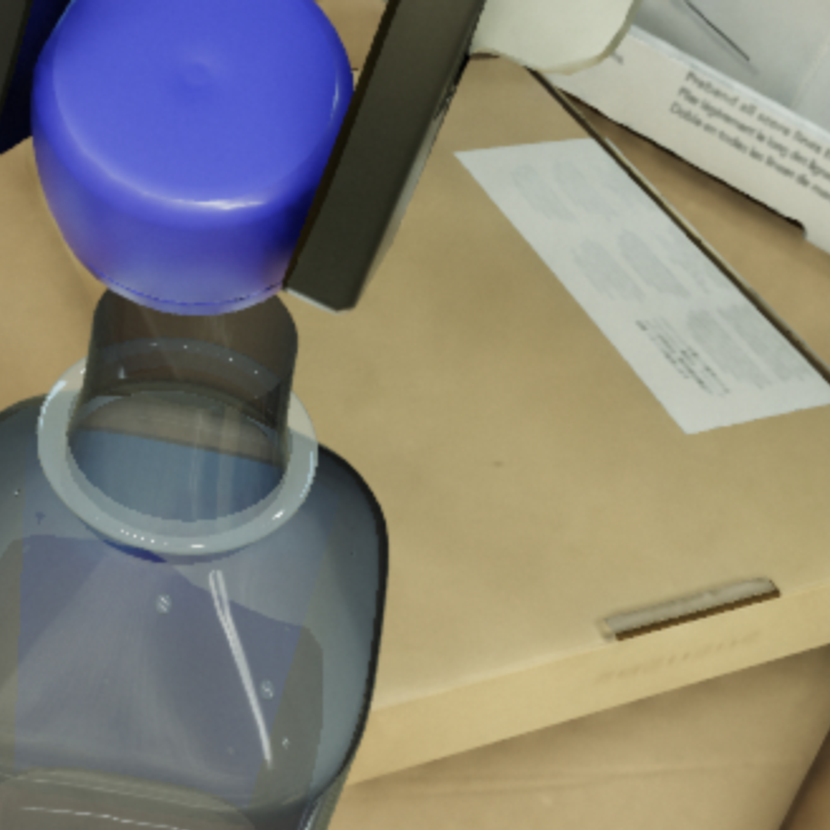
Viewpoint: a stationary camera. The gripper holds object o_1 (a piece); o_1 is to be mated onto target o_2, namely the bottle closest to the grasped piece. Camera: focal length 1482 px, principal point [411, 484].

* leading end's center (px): [194, 188]
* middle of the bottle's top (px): [197, 330]
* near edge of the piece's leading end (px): [178, 319]
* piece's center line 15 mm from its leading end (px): [195, 114]
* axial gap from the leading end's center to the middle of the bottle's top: 16.0 mm
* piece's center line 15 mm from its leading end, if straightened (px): [212, 67]
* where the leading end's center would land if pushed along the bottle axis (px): [178, 299]
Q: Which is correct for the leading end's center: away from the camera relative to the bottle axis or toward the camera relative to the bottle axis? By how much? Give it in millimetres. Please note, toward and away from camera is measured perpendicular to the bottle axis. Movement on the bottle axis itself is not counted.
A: 4.3 mm away
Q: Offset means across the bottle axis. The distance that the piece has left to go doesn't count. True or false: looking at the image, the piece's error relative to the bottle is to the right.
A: False
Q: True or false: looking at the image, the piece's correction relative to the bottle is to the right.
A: True
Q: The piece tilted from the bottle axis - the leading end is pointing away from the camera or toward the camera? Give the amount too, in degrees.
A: 23 degrees away
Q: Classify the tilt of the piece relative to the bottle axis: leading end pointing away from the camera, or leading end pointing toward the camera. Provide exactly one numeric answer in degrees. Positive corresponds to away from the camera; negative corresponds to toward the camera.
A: 23
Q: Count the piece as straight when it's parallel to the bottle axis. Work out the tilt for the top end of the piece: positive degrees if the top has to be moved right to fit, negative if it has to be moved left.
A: +3°
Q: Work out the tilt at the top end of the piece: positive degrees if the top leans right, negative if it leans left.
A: -3°
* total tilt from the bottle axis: 23 degrees
